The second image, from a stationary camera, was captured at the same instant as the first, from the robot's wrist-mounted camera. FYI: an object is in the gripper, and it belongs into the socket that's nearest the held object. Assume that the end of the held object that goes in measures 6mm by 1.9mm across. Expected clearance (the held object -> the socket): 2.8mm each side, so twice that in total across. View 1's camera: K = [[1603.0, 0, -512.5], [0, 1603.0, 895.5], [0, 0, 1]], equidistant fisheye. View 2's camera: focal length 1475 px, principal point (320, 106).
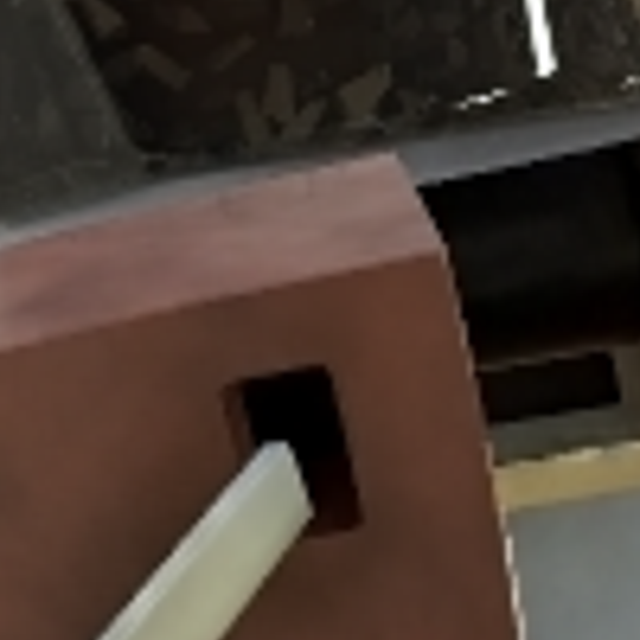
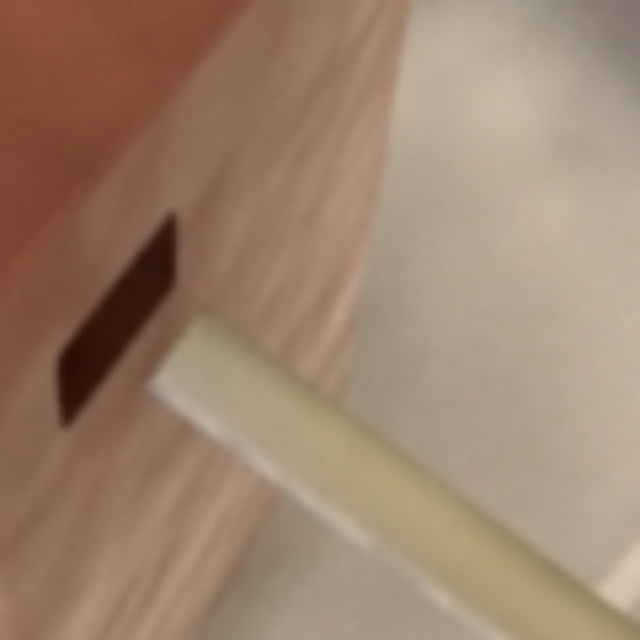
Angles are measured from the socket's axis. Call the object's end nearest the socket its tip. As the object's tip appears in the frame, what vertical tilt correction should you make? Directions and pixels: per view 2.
Tip tilted down
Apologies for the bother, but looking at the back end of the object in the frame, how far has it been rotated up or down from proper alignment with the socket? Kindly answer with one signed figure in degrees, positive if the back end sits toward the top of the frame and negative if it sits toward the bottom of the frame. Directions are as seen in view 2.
-7°
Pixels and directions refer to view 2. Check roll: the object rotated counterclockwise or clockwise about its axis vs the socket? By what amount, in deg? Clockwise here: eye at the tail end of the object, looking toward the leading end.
6 degrees counterclockwise
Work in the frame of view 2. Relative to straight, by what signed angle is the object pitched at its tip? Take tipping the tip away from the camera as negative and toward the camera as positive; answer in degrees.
+19°
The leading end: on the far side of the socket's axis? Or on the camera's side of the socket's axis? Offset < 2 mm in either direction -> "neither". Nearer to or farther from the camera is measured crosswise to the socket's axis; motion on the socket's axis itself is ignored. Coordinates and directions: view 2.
neither
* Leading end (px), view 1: (288, 479)
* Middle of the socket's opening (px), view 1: (293, 457)
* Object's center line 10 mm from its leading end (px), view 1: (237, 555)
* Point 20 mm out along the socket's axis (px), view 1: (298, 582)
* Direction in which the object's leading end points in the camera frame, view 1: [0.64, -0.62, 0.44]
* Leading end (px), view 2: (173, 344)
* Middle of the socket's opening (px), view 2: (120, 318)
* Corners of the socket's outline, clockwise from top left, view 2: (177, 204), (176, 284), (62, 436), (54, 359)
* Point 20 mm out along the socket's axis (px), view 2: (454, 488)
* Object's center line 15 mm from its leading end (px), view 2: (402, 497)
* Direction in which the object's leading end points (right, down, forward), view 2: [-0.83, -0.56, -0.04]
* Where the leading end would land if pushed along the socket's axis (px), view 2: (123, 319)
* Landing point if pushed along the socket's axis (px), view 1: (287, 462)
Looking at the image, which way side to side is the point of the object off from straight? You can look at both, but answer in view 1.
Right
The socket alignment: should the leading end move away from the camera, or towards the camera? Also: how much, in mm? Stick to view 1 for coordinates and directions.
0.4 mm towards
